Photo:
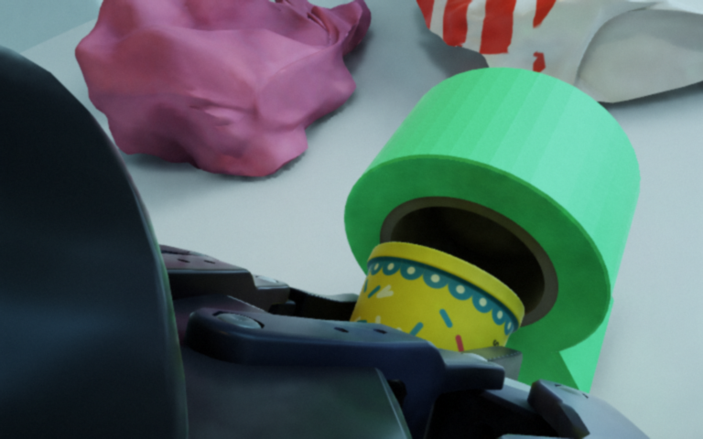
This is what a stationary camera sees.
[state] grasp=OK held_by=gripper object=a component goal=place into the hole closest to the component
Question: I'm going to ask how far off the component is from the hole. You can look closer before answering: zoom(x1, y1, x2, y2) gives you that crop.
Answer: zoom(360, 120, 650, 410)
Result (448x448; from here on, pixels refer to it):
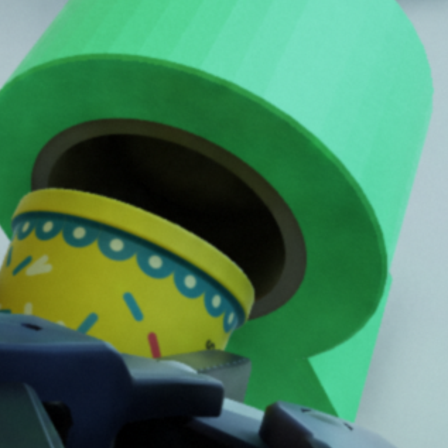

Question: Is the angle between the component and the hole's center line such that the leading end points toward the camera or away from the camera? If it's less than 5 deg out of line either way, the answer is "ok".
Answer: toward

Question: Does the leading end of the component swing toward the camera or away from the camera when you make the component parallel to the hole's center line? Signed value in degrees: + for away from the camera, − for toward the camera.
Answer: +18

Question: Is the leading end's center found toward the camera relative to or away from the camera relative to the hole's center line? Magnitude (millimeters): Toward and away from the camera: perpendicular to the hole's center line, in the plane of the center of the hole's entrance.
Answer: 0.8 mm toward

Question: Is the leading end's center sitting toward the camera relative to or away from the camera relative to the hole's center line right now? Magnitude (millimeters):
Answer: 0.8 mm toward

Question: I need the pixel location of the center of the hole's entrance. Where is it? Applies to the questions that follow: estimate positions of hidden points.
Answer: [158, 228]

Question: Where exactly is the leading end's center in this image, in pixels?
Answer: [132, 251]

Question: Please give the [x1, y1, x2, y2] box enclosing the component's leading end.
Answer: [21, 187, 255, 309]

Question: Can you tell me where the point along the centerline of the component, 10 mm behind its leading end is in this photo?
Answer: [112, 299]

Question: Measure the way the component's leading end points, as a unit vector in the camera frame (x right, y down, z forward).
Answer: [0.43, -0.84, 0.34]

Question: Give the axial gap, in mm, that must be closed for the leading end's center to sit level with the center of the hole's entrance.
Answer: 8.6 mm

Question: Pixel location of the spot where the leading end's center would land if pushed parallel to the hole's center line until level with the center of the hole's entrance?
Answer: [149, 220]

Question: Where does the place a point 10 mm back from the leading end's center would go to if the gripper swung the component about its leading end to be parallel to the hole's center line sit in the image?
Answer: [112, 291]
